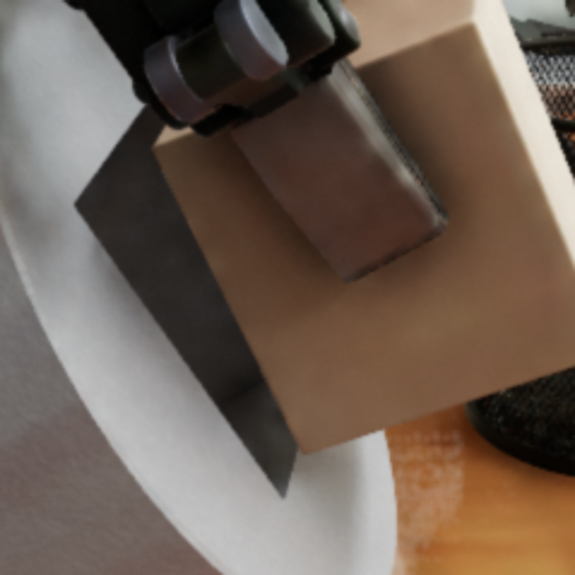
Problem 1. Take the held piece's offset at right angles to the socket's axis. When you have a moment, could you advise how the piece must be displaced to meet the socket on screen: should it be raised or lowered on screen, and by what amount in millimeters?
Lowered, 3 mm
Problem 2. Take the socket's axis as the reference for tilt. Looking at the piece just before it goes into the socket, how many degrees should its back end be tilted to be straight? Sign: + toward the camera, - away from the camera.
+3°
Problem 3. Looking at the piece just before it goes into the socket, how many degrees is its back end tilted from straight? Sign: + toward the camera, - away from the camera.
-3°
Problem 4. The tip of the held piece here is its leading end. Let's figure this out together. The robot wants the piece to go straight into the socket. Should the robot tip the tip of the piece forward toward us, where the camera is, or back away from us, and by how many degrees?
Back away from us, 3 degrees.
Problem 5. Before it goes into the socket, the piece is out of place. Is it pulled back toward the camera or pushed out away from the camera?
Pushed out
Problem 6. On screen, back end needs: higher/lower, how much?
Higher, 8°
